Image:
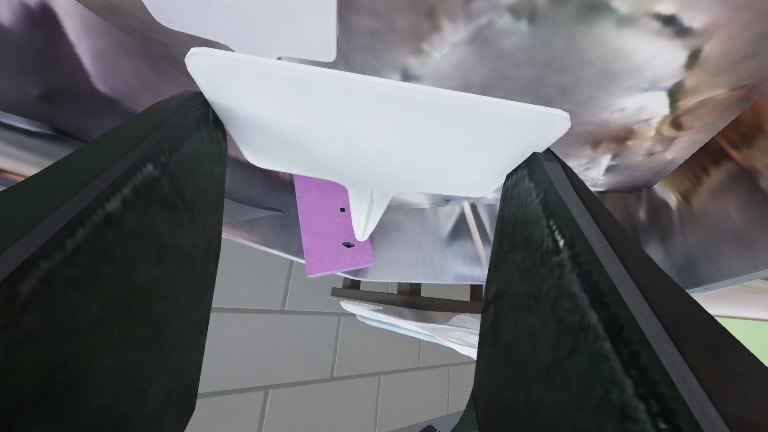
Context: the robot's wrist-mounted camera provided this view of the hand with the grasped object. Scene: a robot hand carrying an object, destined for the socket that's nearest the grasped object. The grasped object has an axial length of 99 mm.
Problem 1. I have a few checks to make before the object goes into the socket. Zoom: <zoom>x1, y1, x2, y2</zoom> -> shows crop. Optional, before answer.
<zoom>320, 200, 420, 300</zoom>
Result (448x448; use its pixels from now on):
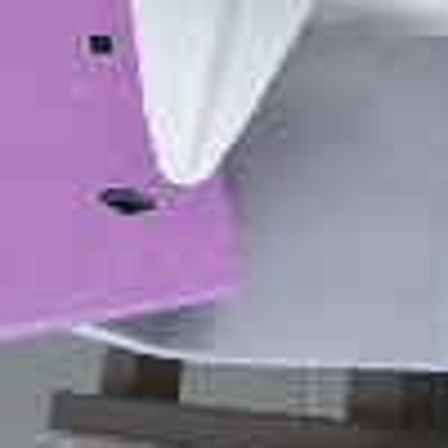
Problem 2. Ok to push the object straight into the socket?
No. Tilt the object's tail end 4 degrees down in the image, pivoting on its leading end. Move the object 6 mm left and 1 mm up in the image. Then push it straight in.
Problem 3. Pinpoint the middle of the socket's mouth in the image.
(128, 199)
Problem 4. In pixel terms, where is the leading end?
(182, 179)
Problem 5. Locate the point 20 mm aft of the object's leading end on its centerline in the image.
(193, 128)
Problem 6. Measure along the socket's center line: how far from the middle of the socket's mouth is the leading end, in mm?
Unclear when looking along the axis: roughly 21 to 38 mm. A look from the side would help.
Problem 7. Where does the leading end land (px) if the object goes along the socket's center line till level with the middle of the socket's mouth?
(175, 210)
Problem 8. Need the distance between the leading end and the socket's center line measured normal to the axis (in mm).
6 mm
